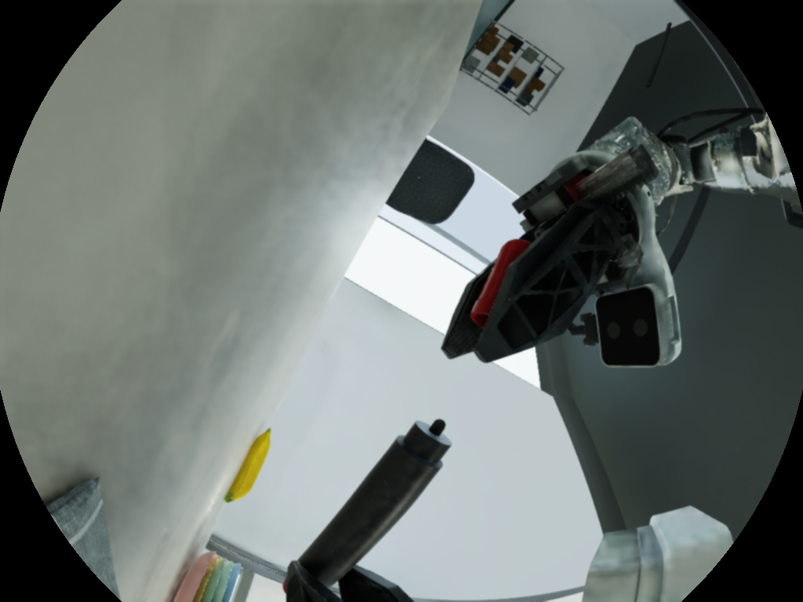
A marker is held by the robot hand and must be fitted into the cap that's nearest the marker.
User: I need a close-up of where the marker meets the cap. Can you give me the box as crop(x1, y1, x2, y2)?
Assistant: crop(330, 242, 690, 602)
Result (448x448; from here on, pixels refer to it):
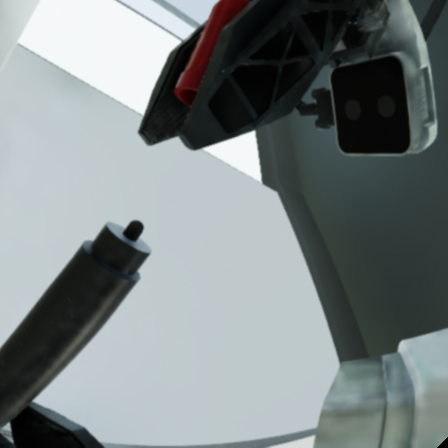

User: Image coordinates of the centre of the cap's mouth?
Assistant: [204, 103]

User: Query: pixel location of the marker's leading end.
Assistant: [140, 221]

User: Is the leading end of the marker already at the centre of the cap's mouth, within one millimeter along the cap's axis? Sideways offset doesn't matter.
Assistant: No

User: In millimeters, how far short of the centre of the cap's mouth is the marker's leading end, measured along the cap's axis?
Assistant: 36 mm

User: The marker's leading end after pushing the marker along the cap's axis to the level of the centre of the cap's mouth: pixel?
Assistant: [197, 99]

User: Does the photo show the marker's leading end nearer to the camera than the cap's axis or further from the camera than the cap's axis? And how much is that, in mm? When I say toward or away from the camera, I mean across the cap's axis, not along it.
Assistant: 1 mm nearer

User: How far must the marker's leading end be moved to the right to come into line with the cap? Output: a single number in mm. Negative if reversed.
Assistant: +2

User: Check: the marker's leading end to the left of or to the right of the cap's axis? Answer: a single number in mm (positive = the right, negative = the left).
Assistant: -2

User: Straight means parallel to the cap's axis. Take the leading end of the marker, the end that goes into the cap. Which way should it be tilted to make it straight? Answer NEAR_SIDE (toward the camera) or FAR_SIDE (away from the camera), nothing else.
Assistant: FAR_SIDE

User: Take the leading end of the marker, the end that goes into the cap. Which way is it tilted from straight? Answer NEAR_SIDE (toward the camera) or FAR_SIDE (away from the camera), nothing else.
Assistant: NEAR_SIDE

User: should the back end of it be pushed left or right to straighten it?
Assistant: right

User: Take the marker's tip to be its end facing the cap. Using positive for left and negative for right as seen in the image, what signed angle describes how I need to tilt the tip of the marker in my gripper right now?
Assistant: 7.2°
